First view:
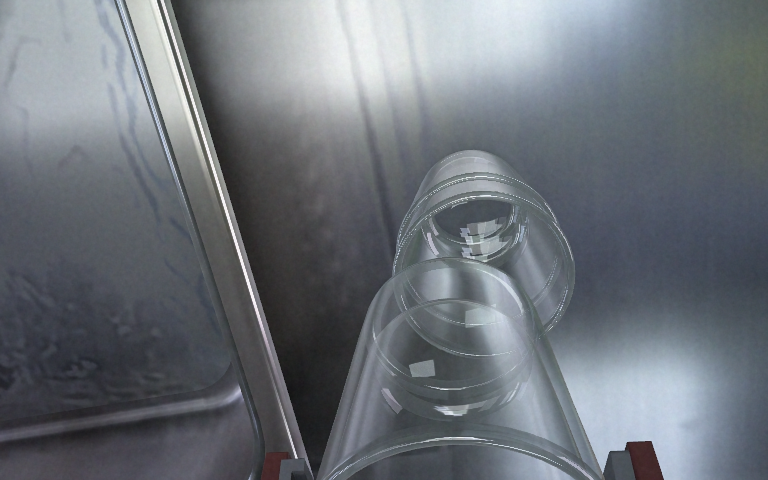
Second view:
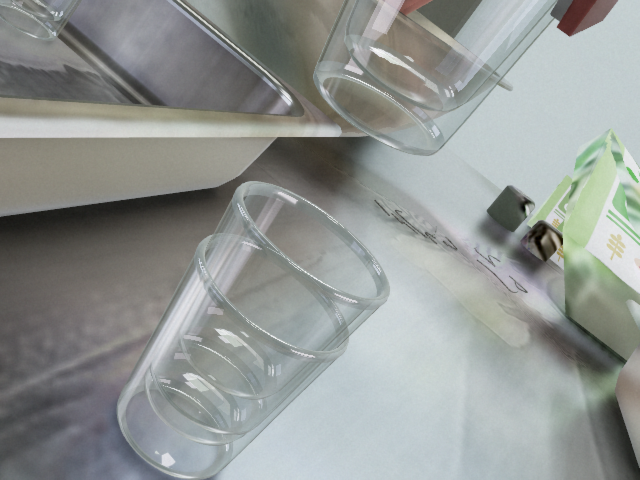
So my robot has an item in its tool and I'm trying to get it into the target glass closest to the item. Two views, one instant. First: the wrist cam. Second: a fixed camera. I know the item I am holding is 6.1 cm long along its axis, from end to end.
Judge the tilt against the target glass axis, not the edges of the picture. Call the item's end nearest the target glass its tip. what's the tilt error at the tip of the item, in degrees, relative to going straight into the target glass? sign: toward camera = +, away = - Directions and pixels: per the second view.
-10°
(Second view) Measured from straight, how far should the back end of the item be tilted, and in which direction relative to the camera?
10°, away from the camera
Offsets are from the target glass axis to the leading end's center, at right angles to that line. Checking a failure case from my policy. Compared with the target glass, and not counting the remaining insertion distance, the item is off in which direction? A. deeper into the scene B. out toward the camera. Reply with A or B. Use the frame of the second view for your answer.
A
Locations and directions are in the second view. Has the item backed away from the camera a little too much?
Yes
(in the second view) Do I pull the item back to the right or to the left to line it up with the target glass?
right
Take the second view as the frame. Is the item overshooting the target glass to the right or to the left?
left
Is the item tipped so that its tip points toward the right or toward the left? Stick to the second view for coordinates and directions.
Its tip points toward the right.
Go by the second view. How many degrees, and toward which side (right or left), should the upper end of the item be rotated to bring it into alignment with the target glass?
4° to the right
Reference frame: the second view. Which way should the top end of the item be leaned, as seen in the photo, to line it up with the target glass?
Right
